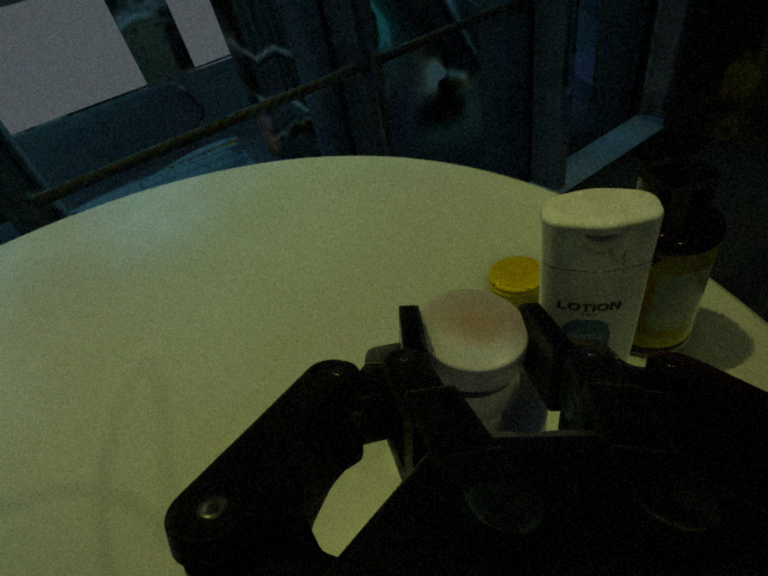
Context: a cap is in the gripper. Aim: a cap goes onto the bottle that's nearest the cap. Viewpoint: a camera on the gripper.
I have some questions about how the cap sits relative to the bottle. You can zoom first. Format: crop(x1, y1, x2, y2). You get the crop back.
crop(370, 270, 540, 440)
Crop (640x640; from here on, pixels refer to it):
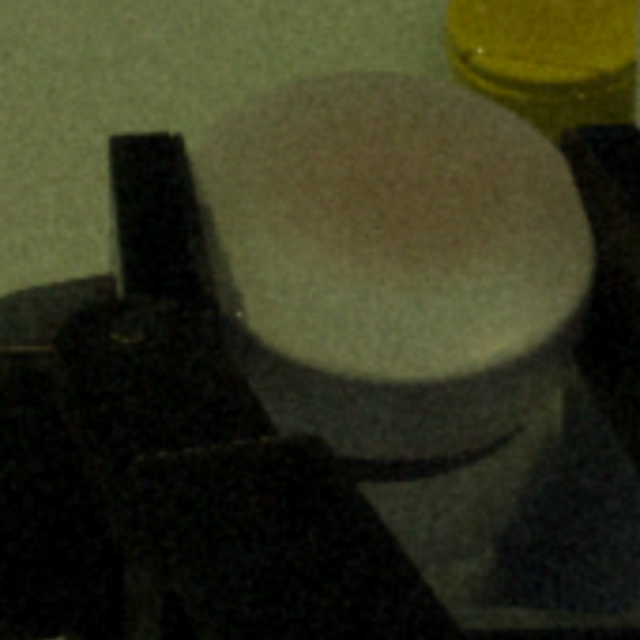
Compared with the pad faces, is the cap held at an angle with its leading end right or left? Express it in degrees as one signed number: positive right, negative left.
1
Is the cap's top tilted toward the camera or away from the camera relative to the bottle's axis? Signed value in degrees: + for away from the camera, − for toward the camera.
-1
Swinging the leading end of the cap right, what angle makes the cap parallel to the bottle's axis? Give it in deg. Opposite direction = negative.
9
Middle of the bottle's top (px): [382, 337]
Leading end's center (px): [372, 293]
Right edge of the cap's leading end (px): [578, 295]
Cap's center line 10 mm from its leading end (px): [382, 225]
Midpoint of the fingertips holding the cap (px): [363, 220]
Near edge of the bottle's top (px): [399, 482]
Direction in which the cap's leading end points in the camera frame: [0.04, 0.74, 0.68]
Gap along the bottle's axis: 6.8 mm
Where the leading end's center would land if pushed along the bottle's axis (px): [378, 337]
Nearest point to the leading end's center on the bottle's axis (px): [377, 293]
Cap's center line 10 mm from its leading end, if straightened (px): [364, 224]
